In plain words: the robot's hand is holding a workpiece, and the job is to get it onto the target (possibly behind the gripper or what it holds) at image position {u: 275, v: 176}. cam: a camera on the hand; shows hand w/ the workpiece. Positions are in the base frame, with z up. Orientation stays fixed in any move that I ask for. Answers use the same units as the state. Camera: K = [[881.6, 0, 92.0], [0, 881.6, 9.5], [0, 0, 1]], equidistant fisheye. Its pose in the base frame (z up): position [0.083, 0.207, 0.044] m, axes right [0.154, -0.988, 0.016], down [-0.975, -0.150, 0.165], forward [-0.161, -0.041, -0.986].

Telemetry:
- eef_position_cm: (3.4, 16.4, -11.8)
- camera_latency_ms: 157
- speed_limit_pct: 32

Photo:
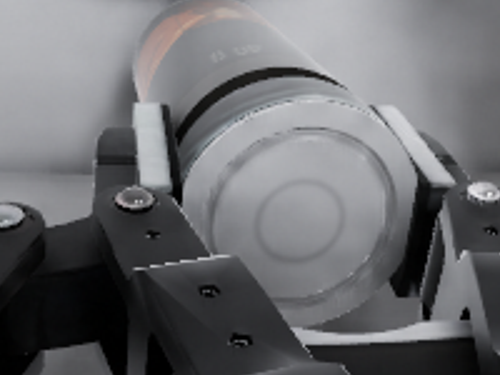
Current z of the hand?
-11.8 cm
